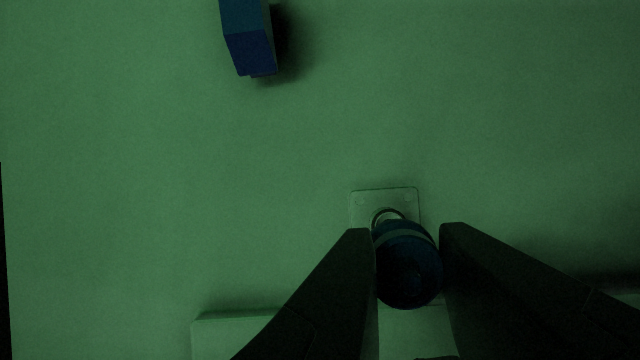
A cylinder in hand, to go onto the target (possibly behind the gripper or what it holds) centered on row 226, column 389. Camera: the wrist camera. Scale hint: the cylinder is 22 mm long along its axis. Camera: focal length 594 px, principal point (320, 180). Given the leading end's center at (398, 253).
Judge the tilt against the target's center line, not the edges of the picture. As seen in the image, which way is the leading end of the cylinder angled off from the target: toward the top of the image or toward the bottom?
top

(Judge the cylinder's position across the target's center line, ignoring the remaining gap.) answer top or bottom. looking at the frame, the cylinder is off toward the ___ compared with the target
bottom

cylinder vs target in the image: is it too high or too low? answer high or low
low

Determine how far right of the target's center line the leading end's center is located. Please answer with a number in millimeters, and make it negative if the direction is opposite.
+0.5
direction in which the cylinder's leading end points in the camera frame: [0.03, -0.11, 0.99]
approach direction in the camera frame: [0.05, 0.02, 1.00]
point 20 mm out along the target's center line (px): (396, 233)

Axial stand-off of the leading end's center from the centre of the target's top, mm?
Unclear from nearly end-on: about 7 to 22 mm. A side view would settle it.
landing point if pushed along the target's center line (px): (391, 245)
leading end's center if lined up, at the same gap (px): (395, 232)
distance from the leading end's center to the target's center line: 4.2 mm
